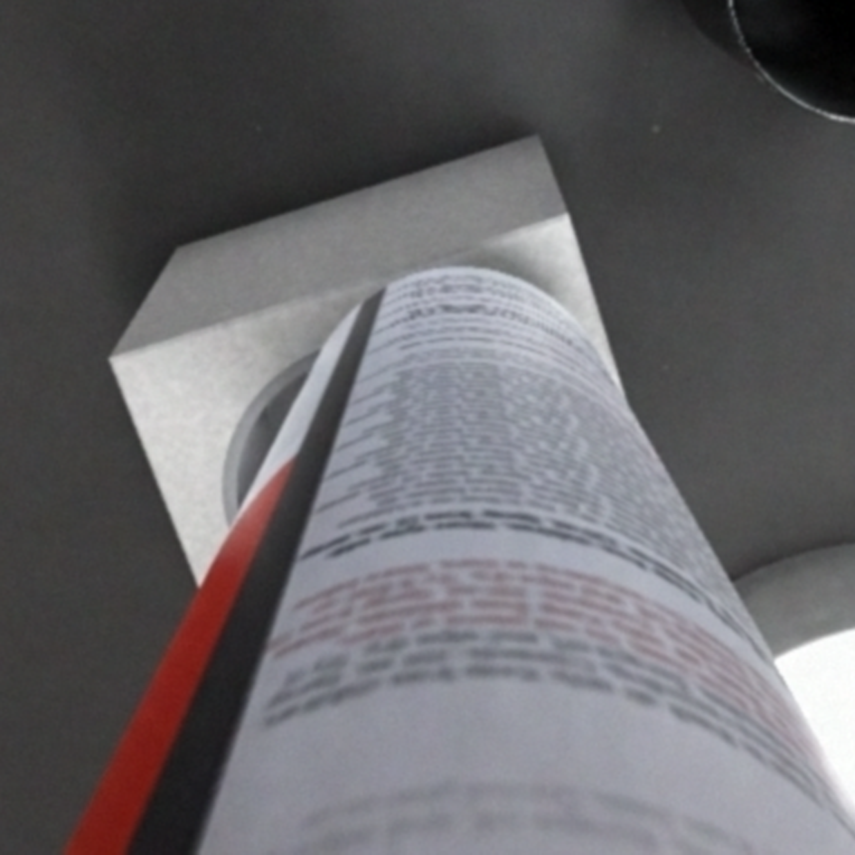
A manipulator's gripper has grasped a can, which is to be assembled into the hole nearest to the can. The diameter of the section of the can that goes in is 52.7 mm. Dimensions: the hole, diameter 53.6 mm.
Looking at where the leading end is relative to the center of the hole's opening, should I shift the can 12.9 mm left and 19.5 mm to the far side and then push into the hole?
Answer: Not yet. Swing the can's back end 16° to the far side, pivoting on its leading end. Then make that move, and push it straight in.
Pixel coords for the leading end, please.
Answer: [458, 422]
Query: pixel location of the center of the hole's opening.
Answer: [384, 486]
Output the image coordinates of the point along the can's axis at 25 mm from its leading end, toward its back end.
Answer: [459, 484]
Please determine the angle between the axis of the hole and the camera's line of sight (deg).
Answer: 37°
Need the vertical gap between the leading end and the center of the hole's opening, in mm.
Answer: 10.5 mm
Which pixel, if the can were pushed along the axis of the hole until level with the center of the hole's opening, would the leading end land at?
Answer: [456, 386]
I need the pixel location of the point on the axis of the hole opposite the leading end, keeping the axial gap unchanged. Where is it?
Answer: [381, 529]
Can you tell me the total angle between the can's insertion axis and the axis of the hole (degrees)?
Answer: 16°
